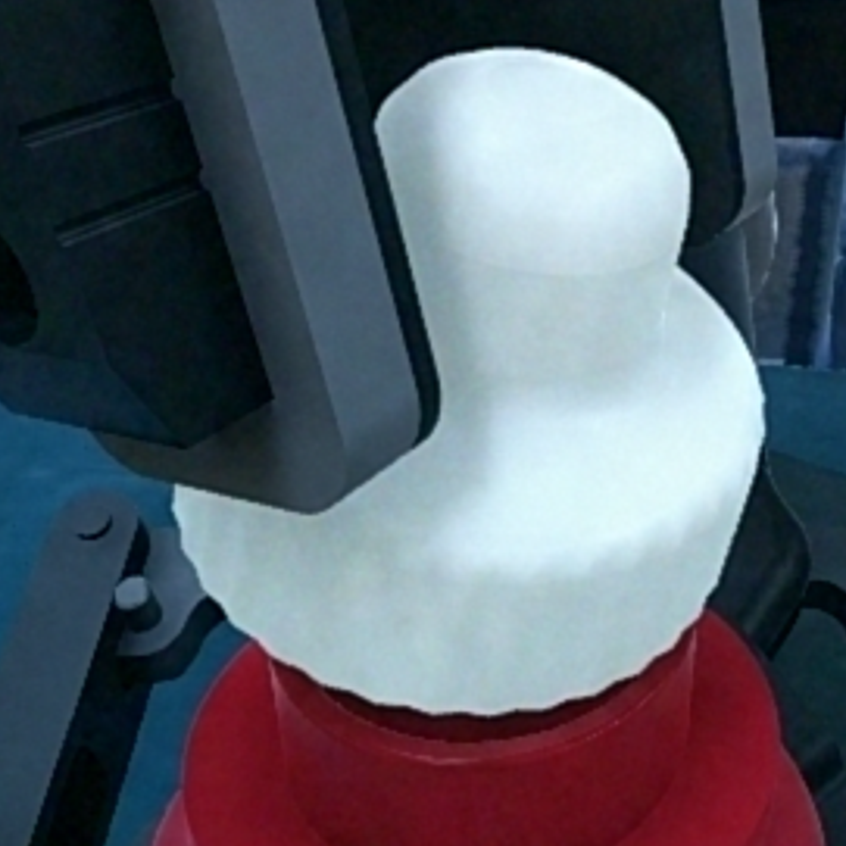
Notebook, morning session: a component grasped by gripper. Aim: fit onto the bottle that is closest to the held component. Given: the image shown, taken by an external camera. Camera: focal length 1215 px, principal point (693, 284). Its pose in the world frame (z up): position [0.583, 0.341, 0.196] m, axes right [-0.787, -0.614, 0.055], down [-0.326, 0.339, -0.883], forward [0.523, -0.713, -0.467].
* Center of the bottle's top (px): (488, 592)
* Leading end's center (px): (465, 482)
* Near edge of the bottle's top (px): (496, 764)
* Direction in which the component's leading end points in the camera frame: [-0.26, 0.79, 0.55]
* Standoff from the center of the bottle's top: 6.2 mm
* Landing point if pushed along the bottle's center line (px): (467, 549)
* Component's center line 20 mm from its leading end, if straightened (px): (454, 231)
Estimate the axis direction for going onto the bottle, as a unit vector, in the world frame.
[0.00, 0.00, -1.00]
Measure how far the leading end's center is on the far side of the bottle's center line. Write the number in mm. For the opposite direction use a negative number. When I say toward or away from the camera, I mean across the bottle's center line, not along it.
4.8
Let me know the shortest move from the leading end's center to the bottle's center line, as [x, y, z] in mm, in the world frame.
[-4.5, 2.2, 0.0]
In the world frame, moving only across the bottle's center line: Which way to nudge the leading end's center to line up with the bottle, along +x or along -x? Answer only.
-x
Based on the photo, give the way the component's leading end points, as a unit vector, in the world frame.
[0.23, 0.03, -0.97]
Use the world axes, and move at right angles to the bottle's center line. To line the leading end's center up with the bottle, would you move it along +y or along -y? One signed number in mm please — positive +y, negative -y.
2.2
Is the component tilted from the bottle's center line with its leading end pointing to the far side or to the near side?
Far side
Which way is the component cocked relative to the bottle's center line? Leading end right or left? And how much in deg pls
10° left
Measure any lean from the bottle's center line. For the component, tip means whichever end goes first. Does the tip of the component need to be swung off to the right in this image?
Yes.
